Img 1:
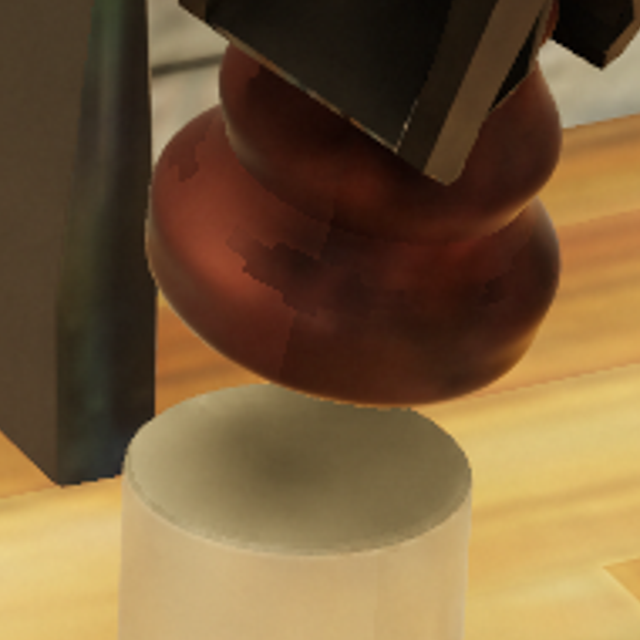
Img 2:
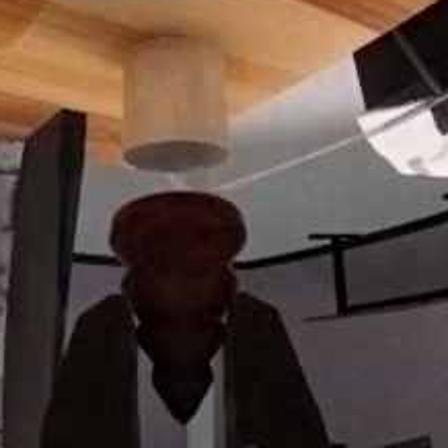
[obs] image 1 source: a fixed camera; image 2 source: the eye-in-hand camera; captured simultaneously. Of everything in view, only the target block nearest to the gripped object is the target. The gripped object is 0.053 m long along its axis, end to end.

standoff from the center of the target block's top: 14.9 mm
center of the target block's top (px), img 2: [176, 159]
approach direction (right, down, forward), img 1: [-0.04, 0.88, 0.48]
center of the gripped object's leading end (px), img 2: [176, 212]
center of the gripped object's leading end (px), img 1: [333, 307]
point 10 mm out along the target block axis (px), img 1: [304, 354]
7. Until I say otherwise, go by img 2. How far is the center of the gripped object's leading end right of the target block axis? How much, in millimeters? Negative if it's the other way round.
-0.1
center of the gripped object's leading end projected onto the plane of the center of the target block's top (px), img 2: [175, 156]
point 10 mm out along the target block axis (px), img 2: [176, 195]
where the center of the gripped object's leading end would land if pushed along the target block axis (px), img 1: [324, 469]
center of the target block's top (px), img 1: [298, 462]
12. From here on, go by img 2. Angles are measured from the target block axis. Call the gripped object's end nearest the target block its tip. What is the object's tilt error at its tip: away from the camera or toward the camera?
The tip is off by 13° away from the camera.
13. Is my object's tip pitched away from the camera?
Yes.
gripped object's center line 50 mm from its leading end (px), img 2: [183, 413]
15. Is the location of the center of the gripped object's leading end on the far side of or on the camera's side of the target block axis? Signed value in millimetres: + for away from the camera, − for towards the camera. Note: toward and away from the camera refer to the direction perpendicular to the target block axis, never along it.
-2.3
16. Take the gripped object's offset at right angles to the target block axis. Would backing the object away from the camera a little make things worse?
No
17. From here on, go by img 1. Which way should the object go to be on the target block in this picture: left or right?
left
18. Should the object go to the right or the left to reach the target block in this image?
The left
